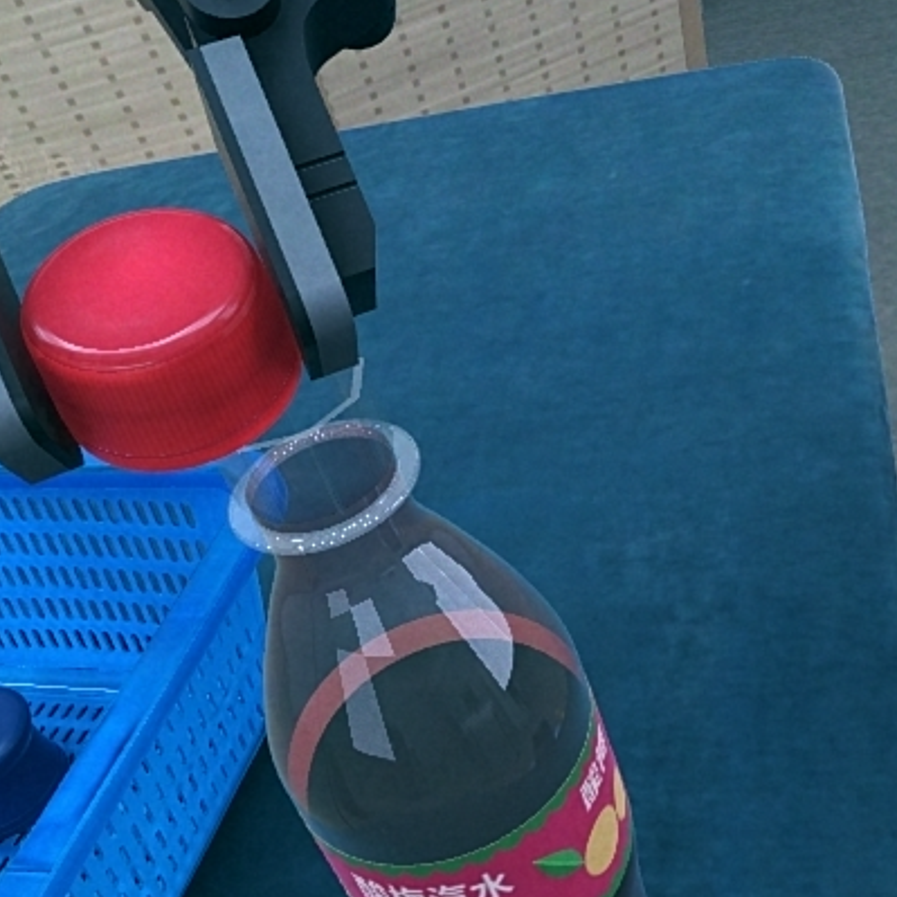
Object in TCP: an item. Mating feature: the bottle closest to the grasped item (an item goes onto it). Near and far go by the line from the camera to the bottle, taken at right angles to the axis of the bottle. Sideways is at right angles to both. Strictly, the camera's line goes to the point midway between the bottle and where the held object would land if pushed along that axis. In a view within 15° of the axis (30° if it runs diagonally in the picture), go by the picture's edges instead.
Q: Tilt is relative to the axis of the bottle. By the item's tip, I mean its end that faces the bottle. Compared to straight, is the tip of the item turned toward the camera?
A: No

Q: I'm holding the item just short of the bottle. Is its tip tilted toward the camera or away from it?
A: Away from the camera.

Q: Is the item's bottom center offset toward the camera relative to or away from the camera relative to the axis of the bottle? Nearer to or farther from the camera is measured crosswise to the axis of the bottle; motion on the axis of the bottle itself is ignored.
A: toward

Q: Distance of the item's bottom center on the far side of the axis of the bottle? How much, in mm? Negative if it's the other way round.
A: -8

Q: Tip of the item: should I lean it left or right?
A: Right.

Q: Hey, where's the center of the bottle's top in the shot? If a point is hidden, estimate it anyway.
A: x=283, y=395

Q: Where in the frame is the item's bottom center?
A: x=184, y=380

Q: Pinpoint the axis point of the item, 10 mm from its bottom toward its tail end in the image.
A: x=158, y=326

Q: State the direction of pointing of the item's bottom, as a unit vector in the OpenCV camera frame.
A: [0.07, 0.55, 0.83]

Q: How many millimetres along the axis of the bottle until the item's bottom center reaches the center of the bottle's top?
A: 13 mm

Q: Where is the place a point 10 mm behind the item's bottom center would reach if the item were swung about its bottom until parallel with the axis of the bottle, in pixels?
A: x=150, y=316

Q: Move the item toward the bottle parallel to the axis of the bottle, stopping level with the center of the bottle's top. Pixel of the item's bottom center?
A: x=224, y=453

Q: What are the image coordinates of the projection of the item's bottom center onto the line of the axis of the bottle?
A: x=249, y=323

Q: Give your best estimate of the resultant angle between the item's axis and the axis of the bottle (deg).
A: 16
